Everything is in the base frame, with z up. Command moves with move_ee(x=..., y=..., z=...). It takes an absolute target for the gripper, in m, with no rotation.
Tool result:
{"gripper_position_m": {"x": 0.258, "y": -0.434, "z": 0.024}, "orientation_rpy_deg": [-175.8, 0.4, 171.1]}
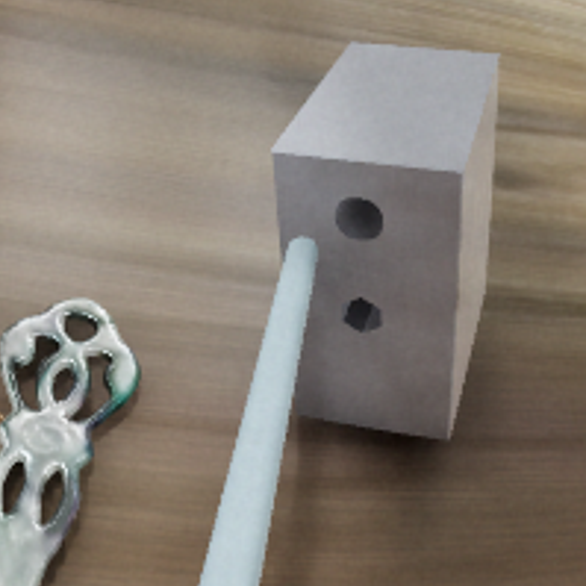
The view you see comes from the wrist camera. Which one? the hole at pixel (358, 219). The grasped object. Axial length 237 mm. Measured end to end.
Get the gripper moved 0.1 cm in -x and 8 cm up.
move_ee(x=0.257, y=-0.434, z=0.104)
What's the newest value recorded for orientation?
[-175.8, 0.4, 171.1]
